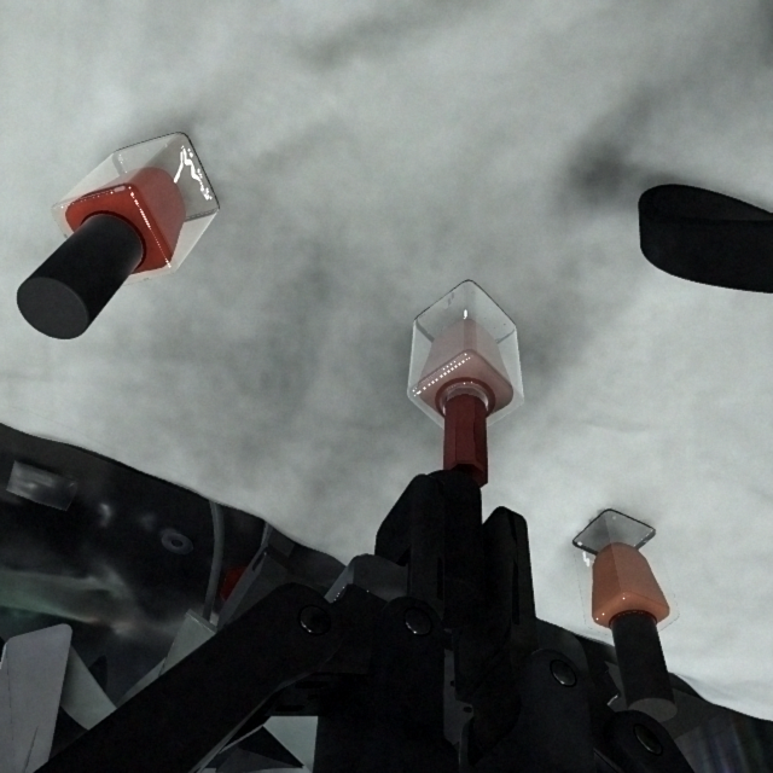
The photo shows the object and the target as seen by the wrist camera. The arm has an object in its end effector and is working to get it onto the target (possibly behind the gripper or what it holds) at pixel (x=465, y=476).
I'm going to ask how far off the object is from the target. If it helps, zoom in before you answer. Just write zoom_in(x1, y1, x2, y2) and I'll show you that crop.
zoom_in(300, 420, 560, 680)
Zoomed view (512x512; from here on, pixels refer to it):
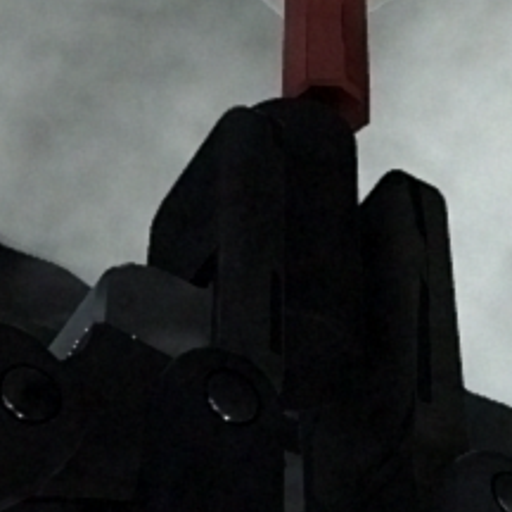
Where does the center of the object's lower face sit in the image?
[291, 145]
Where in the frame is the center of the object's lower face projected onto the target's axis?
[326, 163]
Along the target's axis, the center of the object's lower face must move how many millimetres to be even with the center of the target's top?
9.7 mm
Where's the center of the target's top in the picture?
[325, 110]
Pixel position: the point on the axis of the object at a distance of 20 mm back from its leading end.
[288, 262]
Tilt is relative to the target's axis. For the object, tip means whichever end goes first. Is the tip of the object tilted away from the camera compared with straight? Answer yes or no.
yes
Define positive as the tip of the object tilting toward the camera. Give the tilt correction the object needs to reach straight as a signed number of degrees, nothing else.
4
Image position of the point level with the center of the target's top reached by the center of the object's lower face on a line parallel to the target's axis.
[292, 92]
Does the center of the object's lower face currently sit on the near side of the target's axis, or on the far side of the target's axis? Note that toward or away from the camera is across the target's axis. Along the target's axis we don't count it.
near side
